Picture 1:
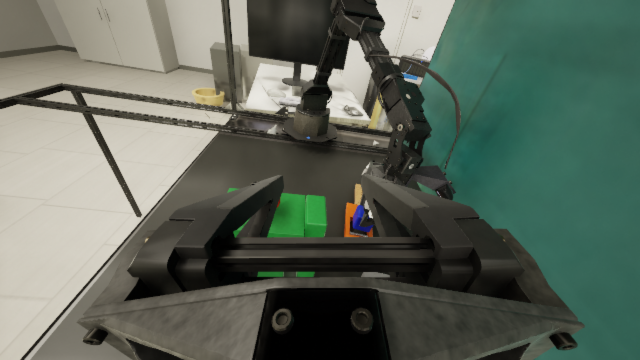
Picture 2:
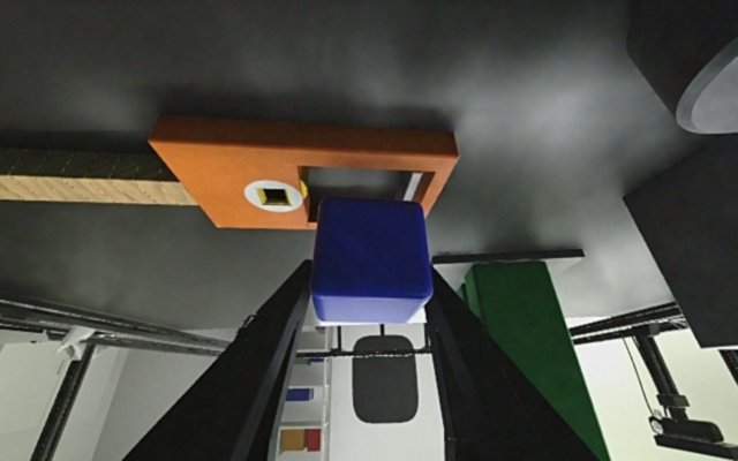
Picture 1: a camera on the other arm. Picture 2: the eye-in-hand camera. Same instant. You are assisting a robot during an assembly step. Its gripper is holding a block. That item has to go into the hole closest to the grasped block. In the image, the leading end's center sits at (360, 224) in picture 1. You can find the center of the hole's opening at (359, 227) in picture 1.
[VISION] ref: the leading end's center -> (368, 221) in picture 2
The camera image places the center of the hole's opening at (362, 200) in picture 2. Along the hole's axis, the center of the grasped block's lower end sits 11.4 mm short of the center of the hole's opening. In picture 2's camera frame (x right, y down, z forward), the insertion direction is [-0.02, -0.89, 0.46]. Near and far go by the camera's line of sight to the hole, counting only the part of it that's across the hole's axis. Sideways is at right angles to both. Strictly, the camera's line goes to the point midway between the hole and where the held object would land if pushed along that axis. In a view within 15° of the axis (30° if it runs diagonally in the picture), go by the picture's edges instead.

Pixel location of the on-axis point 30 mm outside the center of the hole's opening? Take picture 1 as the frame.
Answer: (362, 218)
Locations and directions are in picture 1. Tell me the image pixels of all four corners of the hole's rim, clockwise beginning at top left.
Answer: (350, 216), (368, 220), (369, 238), (349, 234)
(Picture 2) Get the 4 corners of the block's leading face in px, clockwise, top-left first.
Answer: (322, 192), (422, 198), (402, 243), (325, 240)
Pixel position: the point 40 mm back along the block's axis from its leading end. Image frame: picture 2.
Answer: (368, 311)
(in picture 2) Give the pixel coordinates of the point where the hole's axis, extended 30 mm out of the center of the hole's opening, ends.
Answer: (363, 260)
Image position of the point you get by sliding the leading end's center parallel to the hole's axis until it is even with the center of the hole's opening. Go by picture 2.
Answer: (367, 200)
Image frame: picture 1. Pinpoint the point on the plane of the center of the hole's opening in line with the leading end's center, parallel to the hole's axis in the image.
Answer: (359, 227)
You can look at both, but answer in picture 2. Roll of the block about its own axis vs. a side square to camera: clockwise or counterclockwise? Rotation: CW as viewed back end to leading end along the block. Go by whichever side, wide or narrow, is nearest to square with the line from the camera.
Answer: clockwise
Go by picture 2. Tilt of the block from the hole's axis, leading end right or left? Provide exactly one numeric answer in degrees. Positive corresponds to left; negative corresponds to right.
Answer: -1
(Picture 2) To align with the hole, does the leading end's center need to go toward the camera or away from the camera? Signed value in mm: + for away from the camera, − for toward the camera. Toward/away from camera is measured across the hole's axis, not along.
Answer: 0.0
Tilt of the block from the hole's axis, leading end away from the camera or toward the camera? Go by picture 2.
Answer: away
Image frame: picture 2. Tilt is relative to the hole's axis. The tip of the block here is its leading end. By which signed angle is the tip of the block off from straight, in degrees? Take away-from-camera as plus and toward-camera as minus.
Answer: +4°
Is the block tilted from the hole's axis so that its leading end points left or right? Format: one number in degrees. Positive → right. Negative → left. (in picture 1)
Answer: -3
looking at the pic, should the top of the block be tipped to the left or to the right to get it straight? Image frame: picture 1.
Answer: left
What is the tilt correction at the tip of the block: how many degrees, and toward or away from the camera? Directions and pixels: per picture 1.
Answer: 3° away from the camera
